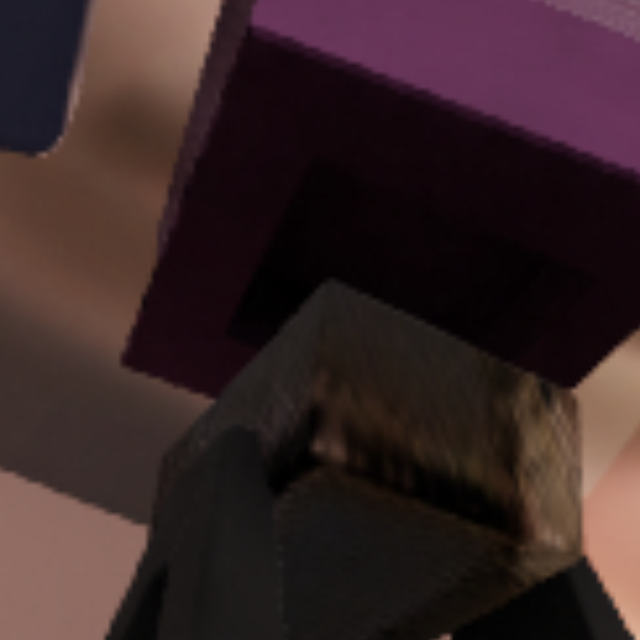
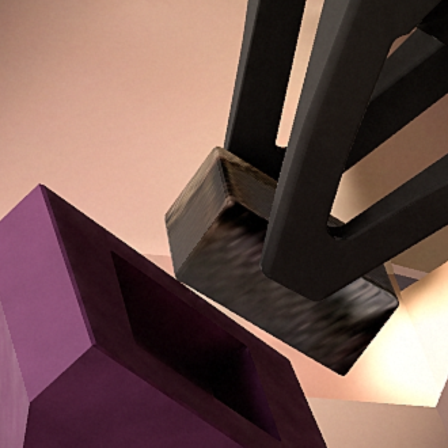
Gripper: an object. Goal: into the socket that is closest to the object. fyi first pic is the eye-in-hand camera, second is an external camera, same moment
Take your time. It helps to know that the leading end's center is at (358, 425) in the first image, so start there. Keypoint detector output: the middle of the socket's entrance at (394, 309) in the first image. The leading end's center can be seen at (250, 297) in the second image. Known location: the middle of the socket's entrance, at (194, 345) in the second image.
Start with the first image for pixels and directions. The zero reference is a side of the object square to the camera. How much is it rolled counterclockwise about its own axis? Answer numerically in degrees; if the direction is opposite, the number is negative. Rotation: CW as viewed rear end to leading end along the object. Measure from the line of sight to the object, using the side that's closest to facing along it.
-26.5
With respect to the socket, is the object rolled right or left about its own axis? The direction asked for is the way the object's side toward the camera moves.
Right
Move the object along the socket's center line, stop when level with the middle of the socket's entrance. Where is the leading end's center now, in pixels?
(388, 306)
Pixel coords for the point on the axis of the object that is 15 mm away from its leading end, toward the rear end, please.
(346, 542)
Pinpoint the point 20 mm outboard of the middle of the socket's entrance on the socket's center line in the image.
(356, 459)
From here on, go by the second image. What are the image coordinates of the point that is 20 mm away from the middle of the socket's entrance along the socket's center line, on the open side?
(263, 283)
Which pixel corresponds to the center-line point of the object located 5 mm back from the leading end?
(264, 278)
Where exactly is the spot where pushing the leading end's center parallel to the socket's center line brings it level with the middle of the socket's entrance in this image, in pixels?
(194, 347)
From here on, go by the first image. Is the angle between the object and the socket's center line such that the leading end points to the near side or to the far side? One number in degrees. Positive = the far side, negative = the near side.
+7.1
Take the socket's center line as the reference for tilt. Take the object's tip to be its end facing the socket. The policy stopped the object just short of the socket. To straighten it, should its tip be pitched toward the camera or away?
Its tip should be pitched toward the camera.
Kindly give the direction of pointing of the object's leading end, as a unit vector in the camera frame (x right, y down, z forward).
[0.10, -0.68, 0.73]
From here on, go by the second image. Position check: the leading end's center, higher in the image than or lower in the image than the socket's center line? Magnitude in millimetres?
0 mm
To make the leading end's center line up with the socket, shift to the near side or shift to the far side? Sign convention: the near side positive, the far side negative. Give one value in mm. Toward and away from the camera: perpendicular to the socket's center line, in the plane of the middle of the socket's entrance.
-1
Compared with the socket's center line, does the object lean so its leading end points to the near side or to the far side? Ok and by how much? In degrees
Far side, 1.0°
